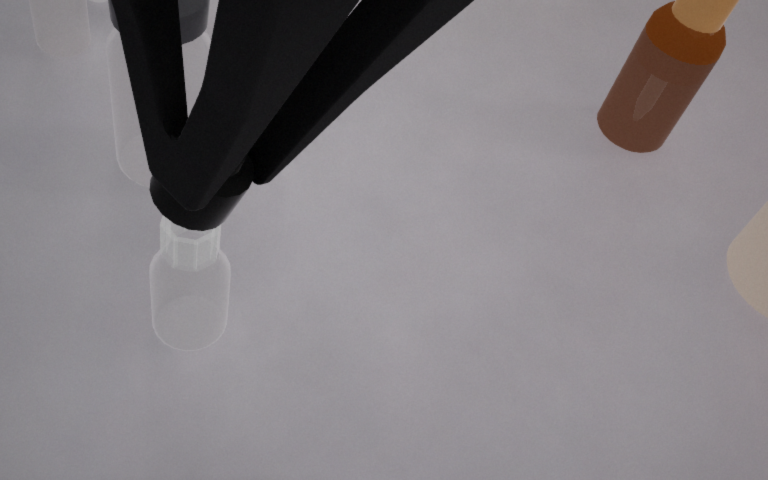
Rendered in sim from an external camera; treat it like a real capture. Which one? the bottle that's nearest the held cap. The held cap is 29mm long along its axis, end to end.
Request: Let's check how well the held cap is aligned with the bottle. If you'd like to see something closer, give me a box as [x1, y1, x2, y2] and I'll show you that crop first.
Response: [100, 120, 280, 300]
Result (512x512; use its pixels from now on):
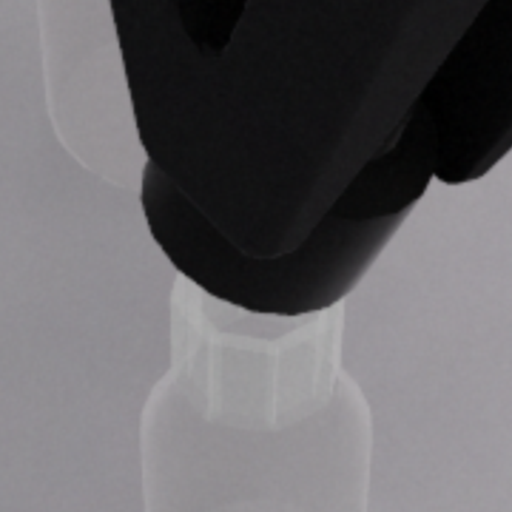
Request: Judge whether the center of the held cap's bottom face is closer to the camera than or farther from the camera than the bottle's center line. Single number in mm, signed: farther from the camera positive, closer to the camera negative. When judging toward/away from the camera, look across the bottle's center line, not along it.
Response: -2.3
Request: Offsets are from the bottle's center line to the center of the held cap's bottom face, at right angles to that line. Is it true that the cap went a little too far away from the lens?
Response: No
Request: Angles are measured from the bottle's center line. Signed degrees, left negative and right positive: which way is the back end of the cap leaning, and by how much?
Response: +21°
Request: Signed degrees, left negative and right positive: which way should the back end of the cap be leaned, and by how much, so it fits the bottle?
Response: -21°
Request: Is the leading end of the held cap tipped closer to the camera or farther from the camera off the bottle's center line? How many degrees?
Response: Farther, 4°
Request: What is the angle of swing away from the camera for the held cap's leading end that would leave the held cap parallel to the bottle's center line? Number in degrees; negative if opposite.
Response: -4
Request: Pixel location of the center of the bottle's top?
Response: [260, 286]
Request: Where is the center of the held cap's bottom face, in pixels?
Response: [258, 215]
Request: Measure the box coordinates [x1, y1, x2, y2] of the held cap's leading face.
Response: [141, 118, 368, 315]
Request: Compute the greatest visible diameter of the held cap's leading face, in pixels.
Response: 245 px
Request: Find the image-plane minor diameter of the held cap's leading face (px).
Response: 176 px
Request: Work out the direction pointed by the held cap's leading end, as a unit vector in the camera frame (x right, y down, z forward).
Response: [-0.53, 0.52, 0.67]
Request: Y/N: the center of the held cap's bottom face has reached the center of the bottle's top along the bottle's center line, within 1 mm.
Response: No
